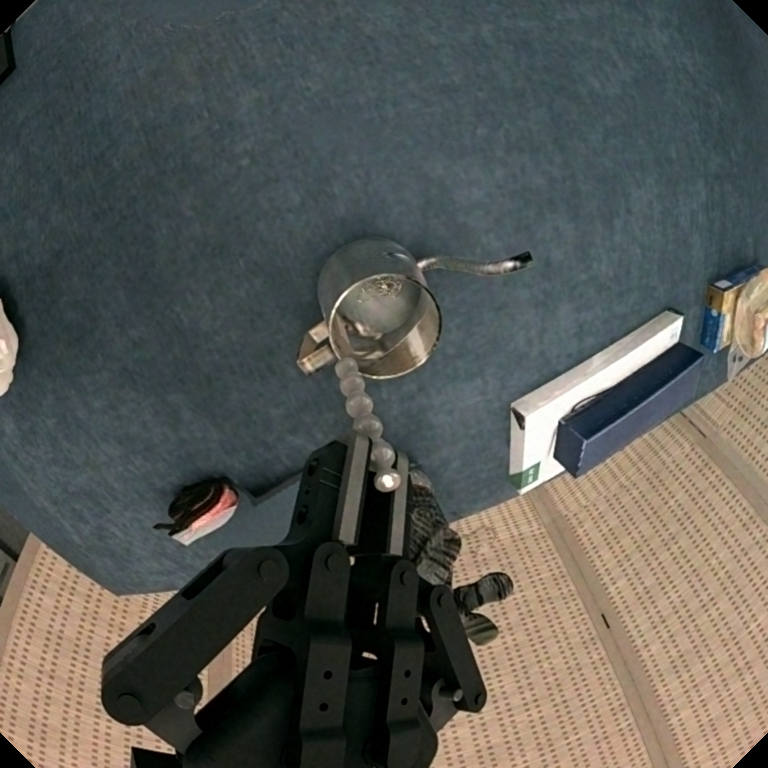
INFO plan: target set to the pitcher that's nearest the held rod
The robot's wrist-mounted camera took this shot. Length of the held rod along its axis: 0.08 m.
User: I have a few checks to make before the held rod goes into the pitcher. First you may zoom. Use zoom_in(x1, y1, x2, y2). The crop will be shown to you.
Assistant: zoom_in(160, 150, 520, 510)
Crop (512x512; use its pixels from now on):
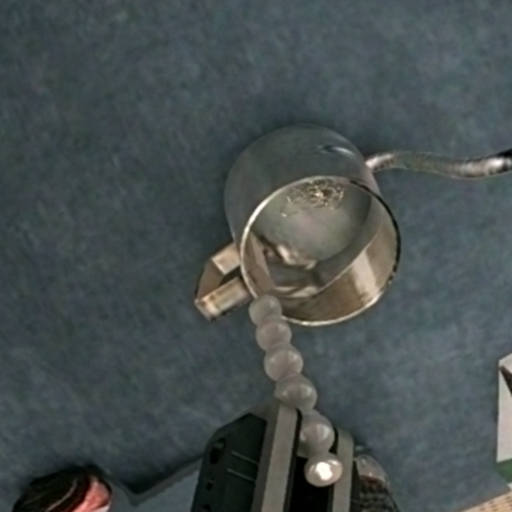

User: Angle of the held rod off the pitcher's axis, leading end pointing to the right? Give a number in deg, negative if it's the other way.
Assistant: -6.3

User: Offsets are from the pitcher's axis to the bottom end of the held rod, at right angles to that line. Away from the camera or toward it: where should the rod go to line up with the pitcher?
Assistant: Toward it

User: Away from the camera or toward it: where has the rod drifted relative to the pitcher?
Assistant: Away from it

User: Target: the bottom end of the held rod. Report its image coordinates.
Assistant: (264,308)

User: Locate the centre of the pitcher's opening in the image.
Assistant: (322,255)

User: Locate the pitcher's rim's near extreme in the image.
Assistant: (306,181)

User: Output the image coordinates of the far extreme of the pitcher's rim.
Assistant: (335,319)

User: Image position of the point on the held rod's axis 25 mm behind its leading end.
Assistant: (278,345)

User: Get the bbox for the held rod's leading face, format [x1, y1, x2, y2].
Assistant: [248, 293, 280, 322]

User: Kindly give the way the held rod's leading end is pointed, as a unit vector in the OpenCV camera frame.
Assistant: [-0.25, -0.49, 0.83]

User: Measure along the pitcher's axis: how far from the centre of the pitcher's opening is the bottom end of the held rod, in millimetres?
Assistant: 26.7 mm

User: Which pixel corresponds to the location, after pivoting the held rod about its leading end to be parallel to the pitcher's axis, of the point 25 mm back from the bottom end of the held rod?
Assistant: (269,349)

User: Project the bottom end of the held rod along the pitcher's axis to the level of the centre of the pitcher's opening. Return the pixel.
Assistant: (260,274)
